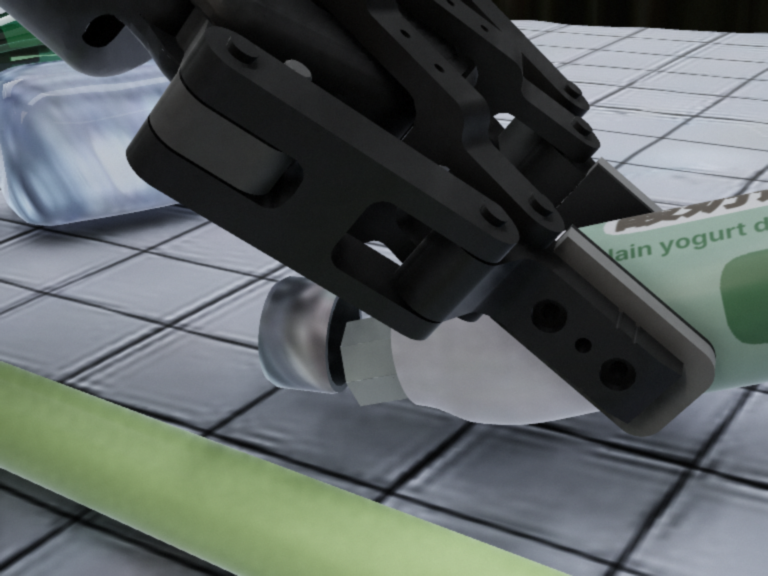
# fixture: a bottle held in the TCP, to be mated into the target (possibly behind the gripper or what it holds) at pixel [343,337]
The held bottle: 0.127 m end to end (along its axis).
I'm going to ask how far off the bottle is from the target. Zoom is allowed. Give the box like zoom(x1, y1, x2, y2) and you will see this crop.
zoom(250, 220, 550, 520)
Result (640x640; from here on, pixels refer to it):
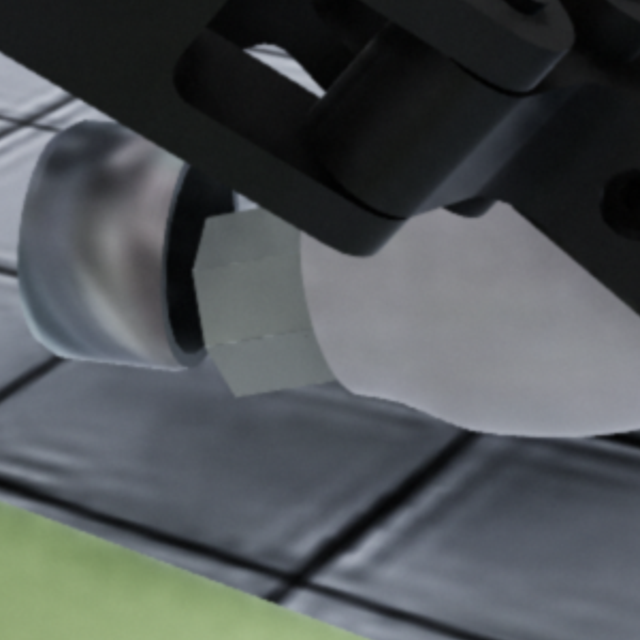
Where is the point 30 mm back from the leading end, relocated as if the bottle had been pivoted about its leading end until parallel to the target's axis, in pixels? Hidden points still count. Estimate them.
[518, 336]
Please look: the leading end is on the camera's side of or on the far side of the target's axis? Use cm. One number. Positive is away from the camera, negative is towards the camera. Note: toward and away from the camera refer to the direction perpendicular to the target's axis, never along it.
0.2
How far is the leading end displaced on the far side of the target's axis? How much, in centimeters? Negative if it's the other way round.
0.2
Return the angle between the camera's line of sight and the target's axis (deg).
72.3°
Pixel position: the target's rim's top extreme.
[211, 147]
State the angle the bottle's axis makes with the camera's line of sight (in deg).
67.0°
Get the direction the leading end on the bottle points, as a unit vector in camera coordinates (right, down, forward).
[-0.91, 0.19, 0.36]
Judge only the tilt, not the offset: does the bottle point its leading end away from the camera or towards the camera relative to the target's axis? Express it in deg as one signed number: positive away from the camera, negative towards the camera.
6.9
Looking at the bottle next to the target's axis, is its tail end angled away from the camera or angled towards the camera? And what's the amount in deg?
towards, 6.9°
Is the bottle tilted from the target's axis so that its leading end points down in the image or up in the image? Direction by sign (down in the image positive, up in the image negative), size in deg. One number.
15.2
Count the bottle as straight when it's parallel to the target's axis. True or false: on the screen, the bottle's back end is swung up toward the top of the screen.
True
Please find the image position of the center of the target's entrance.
[200, 251]
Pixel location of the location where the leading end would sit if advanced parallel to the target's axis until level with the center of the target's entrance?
[200, 302]
